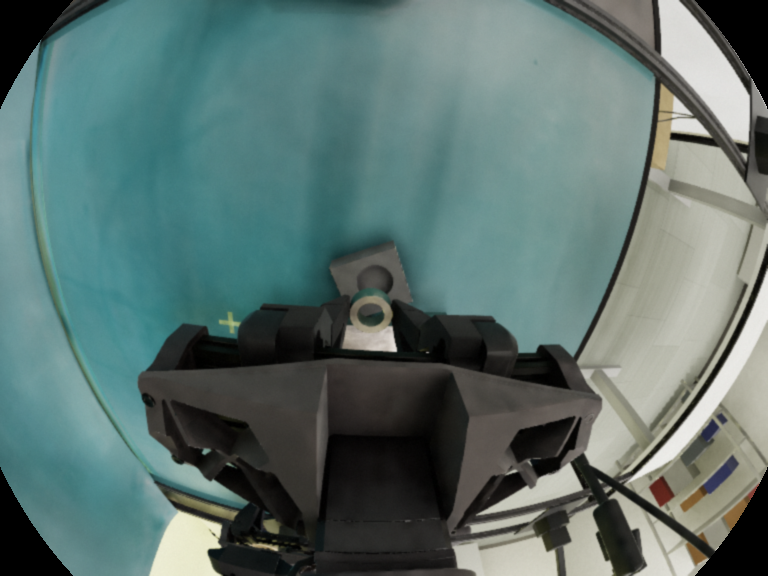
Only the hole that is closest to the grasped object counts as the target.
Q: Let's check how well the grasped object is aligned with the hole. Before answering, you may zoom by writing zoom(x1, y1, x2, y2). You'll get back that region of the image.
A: zoom(300, 240, 420, 360)
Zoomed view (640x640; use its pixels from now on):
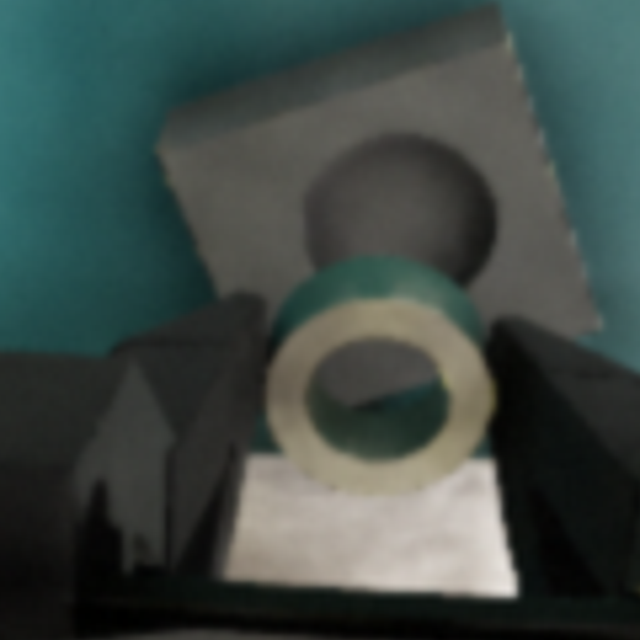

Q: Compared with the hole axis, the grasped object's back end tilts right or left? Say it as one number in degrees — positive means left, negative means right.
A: 0.2

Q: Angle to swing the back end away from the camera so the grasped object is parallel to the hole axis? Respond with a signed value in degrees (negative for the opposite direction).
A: 0.6

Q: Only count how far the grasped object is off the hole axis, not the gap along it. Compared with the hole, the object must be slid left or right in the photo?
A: Right

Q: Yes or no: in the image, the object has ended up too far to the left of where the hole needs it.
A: Yes

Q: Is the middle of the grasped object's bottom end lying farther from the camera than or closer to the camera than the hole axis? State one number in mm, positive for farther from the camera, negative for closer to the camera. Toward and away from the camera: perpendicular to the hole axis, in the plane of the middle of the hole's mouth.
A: -6.0

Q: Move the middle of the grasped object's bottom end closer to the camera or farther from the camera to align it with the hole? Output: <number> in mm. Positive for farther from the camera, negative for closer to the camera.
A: 6.0

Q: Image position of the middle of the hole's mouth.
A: (399, 225)

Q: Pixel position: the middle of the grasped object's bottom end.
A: (377, 354)

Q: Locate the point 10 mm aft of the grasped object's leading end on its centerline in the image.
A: (378, 399)

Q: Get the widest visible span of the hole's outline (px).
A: 196 px

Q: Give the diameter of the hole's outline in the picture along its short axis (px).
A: 177 px

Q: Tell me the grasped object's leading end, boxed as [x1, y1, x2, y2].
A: [268, 254, 488, 447]

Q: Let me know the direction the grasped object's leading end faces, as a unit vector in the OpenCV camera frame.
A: [-0.04, -0.42, 0.90]

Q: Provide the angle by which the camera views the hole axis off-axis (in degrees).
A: 24.6°

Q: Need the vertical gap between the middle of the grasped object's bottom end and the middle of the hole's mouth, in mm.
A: 48.0 mm

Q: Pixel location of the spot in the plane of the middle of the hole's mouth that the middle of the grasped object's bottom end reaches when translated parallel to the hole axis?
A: (376, 187)

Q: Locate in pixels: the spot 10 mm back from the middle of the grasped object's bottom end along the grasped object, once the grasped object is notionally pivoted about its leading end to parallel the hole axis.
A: (378, 400)
